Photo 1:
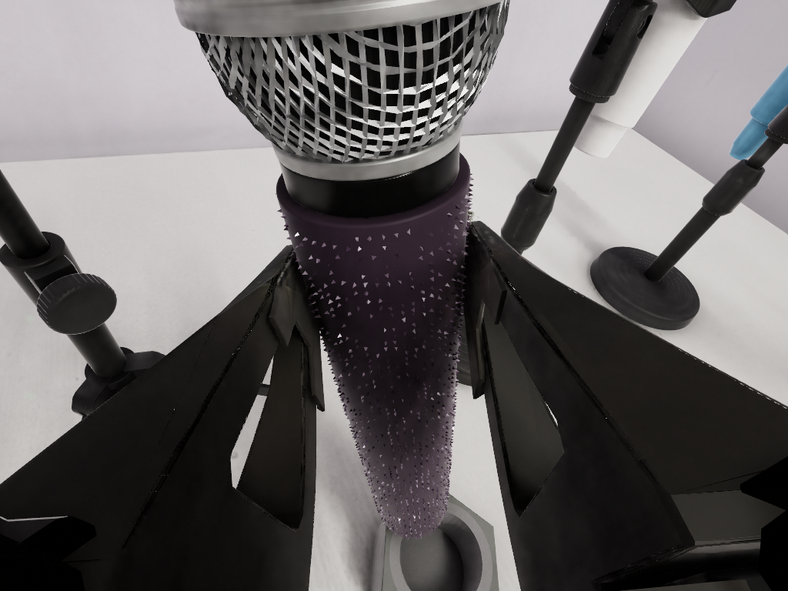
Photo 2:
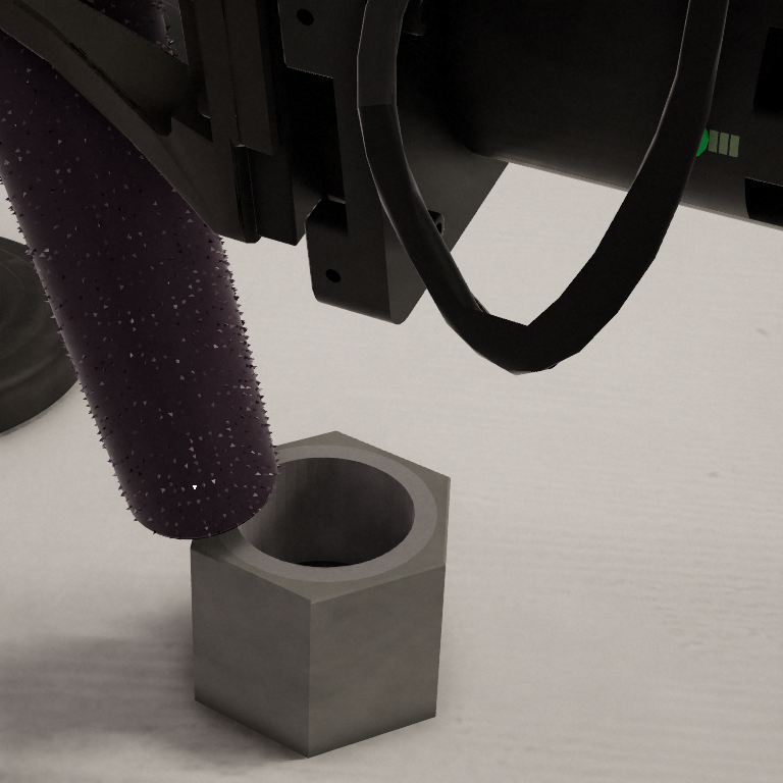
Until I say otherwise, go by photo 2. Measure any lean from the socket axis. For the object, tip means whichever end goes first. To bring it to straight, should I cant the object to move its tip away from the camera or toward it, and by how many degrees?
Tip toward the camera, 9.2°
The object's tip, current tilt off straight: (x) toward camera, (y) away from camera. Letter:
y
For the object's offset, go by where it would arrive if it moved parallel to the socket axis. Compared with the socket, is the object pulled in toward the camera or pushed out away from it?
Pulled in
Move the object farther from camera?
Yes
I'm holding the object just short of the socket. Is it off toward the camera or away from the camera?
It's off toward the camera.
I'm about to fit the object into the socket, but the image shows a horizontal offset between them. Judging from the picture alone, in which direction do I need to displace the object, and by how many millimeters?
Right, 27.6 mm.
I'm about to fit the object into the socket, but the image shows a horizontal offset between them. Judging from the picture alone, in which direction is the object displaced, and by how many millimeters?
Left, 27.6 mm.
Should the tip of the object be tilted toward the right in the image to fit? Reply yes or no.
no
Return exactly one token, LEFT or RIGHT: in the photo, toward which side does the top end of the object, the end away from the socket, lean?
LEFT
